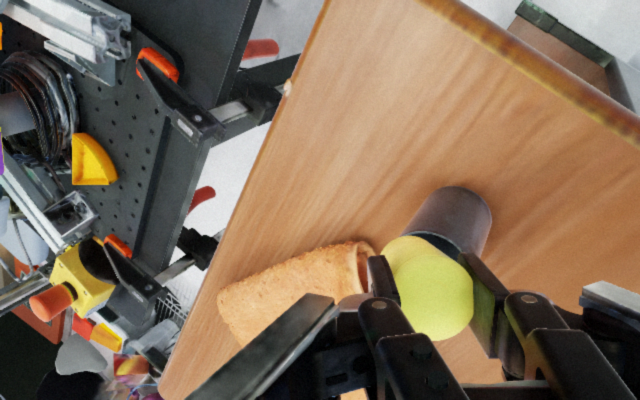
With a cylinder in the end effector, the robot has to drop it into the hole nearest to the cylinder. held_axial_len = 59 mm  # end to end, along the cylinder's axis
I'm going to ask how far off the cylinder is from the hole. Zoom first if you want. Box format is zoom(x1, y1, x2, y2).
zoom(260, 130, 530, 400)
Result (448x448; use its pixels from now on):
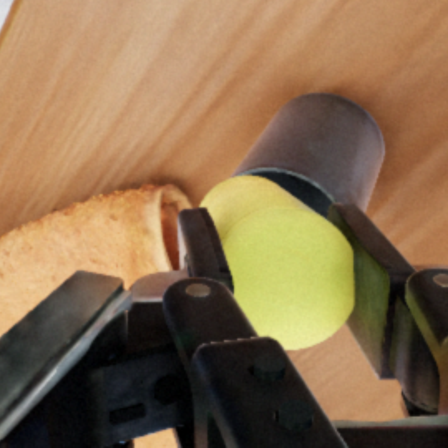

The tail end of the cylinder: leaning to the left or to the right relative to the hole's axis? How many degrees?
Right, 13°

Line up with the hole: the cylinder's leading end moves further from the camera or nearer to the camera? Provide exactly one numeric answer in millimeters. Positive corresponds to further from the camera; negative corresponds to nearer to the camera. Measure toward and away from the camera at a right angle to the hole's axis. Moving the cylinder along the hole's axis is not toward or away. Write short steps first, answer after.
Leading end at x=247, y=226, hole at x=279, y=230
Gap along the axis ≈ 18.5 mm
Pushed straight in, it lands at x=266, y=194
Its miss has a component of 24.4 px nearer to the camera
Scale that way ≈ 2.6 px/mm
Offset = 24.4 / 2.6 = 9.4 mm
Final answer: 9.4

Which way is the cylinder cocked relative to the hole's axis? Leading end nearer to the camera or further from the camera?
Further

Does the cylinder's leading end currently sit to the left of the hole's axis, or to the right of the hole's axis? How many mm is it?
Left, 8.7 mm
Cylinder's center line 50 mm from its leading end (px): x=278, y=268
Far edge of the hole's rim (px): x=254, y=273
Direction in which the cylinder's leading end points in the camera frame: [0.07, -0.03, 1.00]
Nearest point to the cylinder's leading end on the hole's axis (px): x=261, y=263
